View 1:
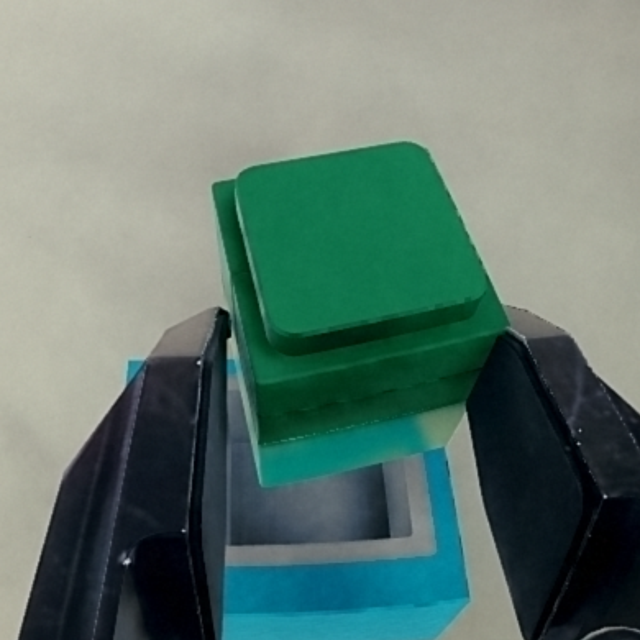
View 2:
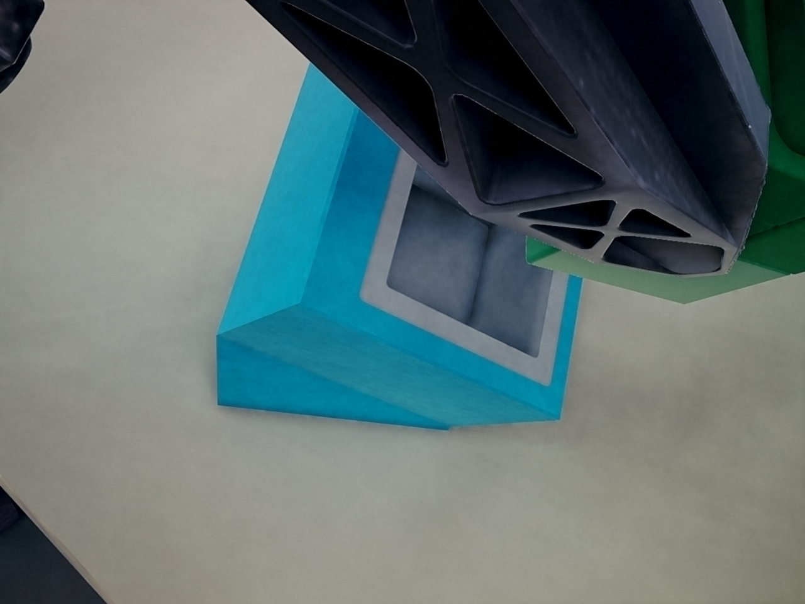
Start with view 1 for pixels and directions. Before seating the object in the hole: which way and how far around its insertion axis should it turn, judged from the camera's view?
clockwise 10.0°
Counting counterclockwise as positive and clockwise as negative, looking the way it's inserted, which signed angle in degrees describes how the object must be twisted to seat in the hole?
-10.0°
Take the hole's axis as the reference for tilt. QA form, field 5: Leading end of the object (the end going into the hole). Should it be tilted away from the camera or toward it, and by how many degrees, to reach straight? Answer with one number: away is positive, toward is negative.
-6.8°
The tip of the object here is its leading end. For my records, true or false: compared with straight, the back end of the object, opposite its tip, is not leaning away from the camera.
True
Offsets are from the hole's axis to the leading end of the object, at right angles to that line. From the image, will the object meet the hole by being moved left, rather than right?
Yes
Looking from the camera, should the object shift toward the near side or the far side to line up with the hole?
Far side
